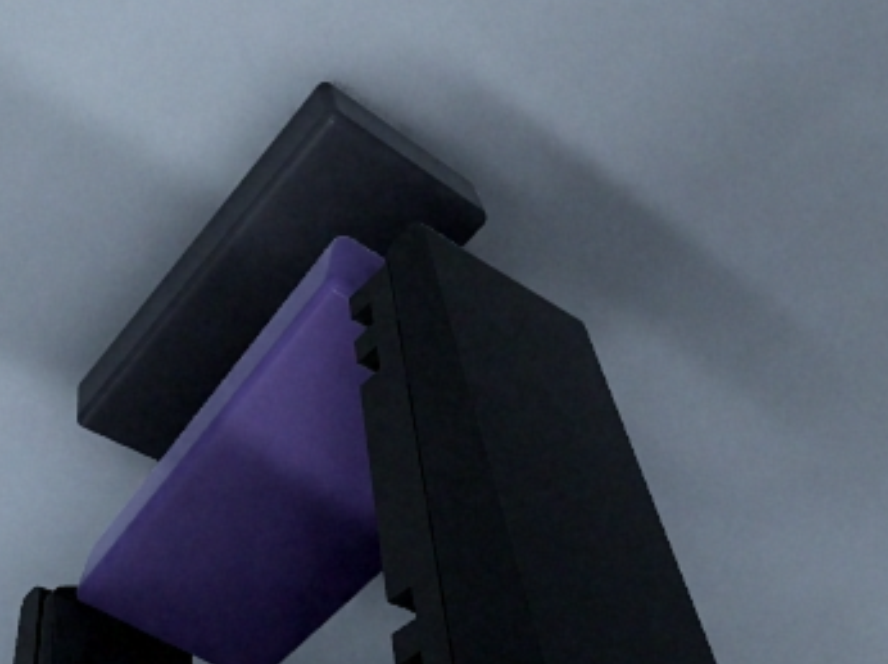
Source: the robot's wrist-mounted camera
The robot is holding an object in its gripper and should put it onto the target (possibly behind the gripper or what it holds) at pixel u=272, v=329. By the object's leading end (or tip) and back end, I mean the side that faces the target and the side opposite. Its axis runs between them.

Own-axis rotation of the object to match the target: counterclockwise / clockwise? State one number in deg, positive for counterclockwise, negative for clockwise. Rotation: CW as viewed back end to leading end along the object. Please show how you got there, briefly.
Across its leading end, its midline runs from (198, 408) to (392, 516)
Matched to the target, that would run from (204, 401) to (385, 521)
So it's rolled about 6° counterclockwise
Answer: -6
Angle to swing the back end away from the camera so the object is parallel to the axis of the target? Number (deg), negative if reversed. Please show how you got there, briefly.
If it were straight, the object would be seen about 45° from end-on
It's seen about 43° from end-on
Its back end leans 45 - 43 = 2° closer to the camera, so its leading end points farther from the camera
Answer: +2
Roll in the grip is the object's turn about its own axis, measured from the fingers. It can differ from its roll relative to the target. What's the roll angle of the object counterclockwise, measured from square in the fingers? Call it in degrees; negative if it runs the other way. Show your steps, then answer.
Across its leading end, its midline runs from (198, 408) to (392, 516)
Square in the fingers, that would run from (204, 401) to (385, 522)
So it's rolled about 6° counterclockwise
Answer: +6
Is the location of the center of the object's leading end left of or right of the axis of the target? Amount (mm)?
0.3 mm right
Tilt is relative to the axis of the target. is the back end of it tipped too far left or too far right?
left
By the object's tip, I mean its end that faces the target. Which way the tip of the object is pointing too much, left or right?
It points too much to the right.
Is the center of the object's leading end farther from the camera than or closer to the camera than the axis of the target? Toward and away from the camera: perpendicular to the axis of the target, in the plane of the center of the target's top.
Closer
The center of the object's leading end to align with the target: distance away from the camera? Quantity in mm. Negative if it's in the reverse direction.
+1.7
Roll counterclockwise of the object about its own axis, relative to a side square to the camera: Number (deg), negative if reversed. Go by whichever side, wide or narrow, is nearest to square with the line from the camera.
-24
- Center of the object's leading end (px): (297, 463)
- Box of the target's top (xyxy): [70, 106, 496, 498]
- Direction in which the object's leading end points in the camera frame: [0.12, -0.68, 0.72]
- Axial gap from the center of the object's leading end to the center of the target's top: 21.0 mm
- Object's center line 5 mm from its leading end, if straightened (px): (304, 506)
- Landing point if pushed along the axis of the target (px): (273, 314)
